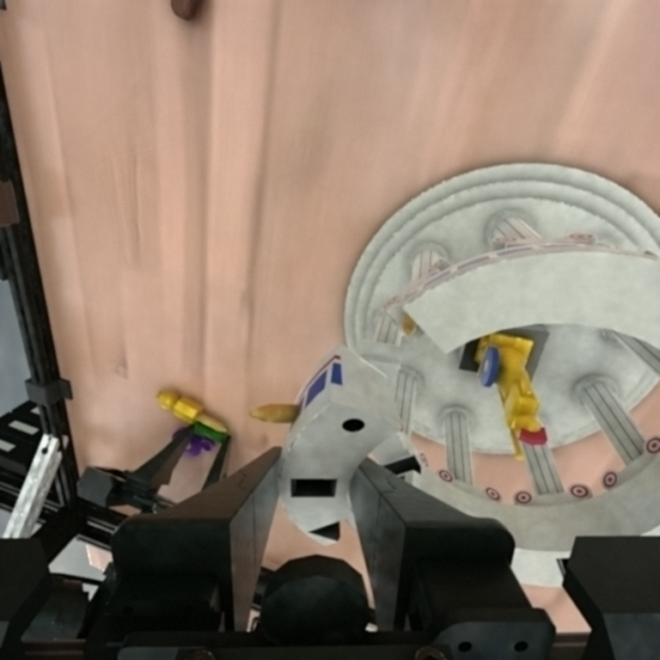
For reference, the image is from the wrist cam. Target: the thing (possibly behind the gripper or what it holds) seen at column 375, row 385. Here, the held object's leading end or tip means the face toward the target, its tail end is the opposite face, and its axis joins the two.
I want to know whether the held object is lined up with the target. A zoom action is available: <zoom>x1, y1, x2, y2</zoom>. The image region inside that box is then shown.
<zoom>160, 250, 520, 610</zoom>
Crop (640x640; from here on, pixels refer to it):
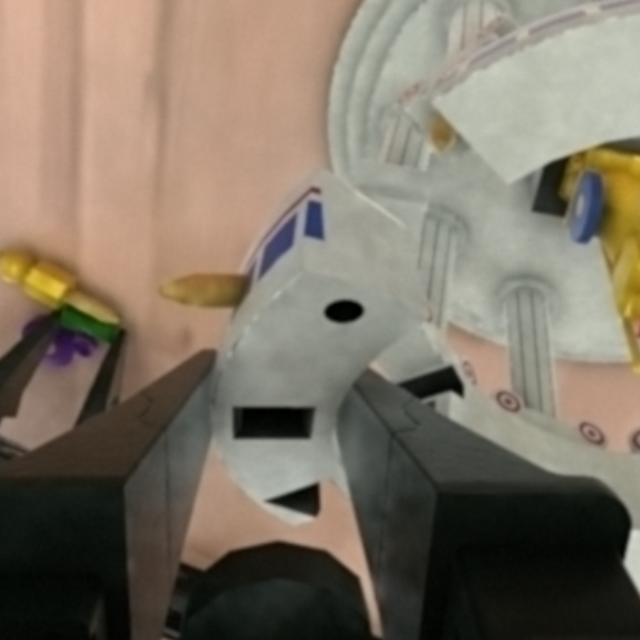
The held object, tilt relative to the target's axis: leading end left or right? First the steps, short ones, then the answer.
Leading end at (305, 323)
20 mm back along its center line: (308, 395)
If it were straight, that would be at (285, 379)
The difference has a component of 26.5 px right
At about 4.25 px/mm, that's 26.5 / 4.25 = 6.2 mm
Its tail end leans asin(6.2 / 20) = 18° that way, so its leading end points left
=> Left
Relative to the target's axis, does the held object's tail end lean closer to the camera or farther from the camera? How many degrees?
Farther, 12 deg
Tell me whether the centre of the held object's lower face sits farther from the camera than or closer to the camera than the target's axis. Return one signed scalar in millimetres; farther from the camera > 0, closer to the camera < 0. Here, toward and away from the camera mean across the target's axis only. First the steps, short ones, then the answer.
Leading end at (305, 323), target at (383, 240)
Gap along the axis ≈ 43.7 mm
Pushed straight on, it lands at (338, 234)
Its miss has a component of 8.7 px farther from the camera
Scale that way ≈ 2.63 px/mm
Offset = 8.7 / 2.63 = 3.3 mm
=> 3.3
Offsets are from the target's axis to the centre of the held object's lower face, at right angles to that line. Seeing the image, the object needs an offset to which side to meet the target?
The right
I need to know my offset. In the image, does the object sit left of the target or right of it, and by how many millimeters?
Left of it, 14.1 mm
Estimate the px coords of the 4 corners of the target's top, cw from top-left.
(353, 188), (428, 202), (412, 289), (343, 274)
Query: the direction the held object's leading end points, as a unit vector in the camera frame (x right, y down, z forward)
[-0.03, -0.64, 0.77]
